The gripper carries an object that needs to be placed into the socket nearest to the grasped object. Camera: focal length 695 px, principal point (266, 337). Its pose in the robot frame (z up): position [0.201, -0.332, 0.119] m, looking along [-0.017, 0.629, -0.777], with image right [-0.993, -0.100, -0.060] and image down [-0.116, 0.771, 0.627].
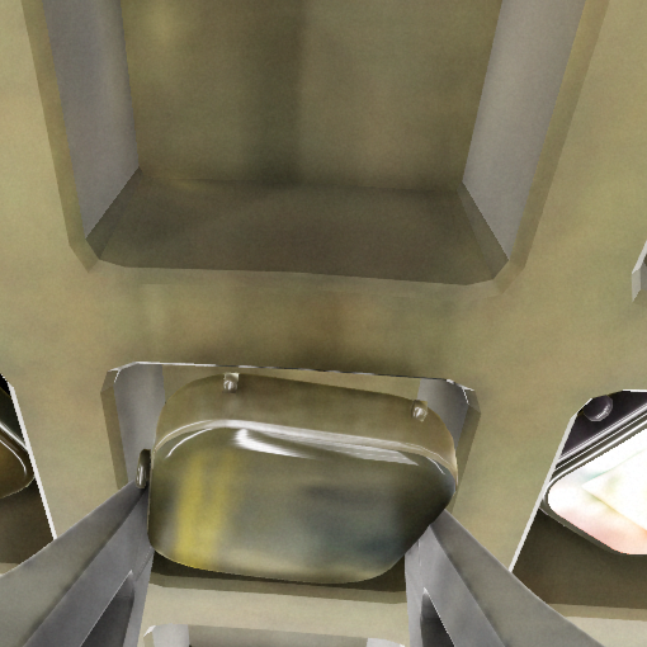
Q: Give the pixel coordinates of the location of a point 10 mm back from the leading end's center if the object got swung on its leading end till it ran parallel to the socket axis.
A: (287, 505)
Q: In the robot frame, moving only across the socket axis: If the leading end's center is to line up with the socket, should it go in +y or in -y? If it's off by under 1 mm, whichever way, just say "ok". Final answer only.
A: +y
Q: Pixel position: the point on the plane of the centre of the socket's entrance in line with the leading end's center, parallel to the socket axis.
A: (291, 417)
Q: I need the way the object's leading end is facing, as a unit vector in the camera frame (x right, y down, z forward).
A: [0.06, -0.79, 0.61]
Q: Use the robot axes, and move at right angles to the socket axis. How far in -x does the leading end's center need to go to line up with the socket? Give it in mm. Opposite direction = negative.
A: 1.2
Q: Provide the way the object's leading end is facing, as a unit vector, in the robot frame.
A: [0.02, -0.23, -0.97]
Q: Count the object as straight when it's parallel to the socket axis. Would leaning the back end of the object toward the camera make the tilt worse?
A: No
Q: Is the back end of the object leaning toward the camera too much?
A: No
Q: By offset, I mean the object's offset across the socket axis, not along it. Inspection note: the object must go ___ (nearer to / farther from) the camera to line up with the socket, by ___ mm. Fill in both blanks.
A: Farther from, 21.9 mm
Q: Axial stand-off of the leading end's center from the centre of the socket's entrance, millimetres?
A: 7.9 mm
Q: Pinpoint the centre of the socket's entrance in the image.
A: (283, 500)
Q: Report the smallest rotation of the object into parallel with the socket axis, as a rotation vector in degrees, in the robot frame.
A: [13, 1, 0]
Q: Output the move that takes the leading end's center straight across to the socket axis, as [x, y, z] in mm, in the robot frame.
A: [-1.2, 21.9, 0.0]
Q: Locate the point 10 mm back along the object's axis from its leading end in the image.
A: (287, 513)
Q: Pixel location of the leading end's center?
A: (289, 453)
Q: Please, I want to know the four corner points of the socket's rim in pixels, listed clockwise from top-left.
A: (96, 358), (489, 381), (421, 605), (135, 585)
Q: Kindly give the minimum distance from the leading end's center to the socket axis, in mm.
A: 21.9 mm
